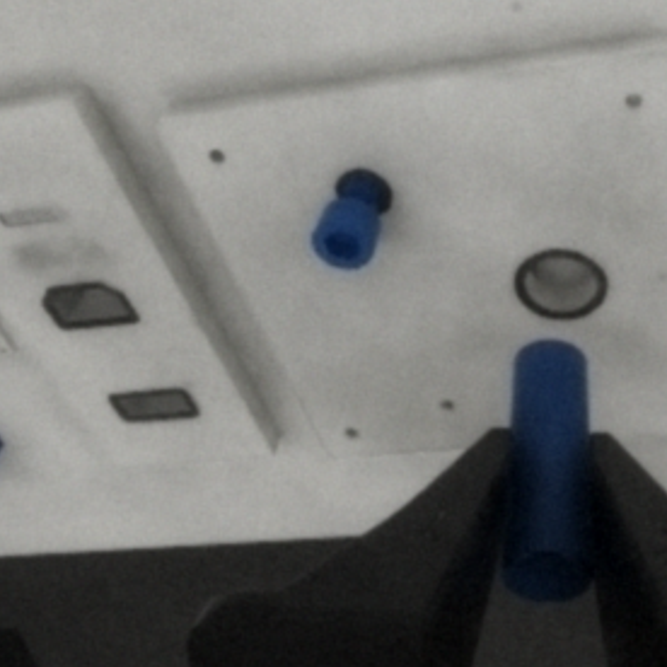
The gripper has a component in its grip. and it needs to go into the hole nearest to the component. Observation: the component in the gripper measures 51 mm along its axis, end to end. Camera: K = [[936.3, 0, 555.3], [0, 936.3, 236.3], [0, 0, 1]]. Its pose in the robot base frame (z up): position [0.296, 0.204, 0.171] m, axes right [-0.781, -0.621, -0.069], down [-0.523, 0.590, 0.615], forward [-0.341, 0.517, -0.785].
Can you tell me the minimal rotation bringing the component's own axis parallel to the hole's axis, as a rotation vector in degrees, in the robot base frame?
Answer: [-1, 3, 0]
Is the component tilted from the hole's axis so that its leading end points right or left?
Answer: Left
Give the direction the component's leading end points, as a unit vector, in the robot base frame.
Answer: [0.05, 0.02, -1.00]
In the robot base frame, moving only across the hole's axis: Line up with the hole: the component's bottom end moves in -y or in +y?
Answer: -y
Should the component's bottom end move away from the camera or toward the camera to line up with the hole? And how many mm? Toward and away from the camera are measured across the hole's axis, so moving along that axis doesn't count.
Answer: 3.2 mm toward
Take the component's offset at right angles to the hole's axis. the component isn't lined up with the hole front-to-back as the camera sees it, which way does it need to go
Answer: forward, toward the camera
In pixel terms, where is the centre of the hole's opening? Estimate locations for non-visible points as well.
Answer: (560, 285)
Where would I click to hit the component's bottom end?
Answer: (550, 363)
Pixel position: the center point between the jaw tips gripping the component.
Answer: (556, 444)
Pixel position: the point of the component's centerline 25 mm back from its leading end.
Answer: (548, 458)
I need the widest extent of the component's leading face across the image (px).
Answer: 75
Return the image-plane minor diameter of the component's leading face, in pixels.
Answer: 51
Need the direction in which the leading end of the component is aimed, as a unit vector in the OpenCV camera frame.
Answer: [0.02, -0.63, 0.78]
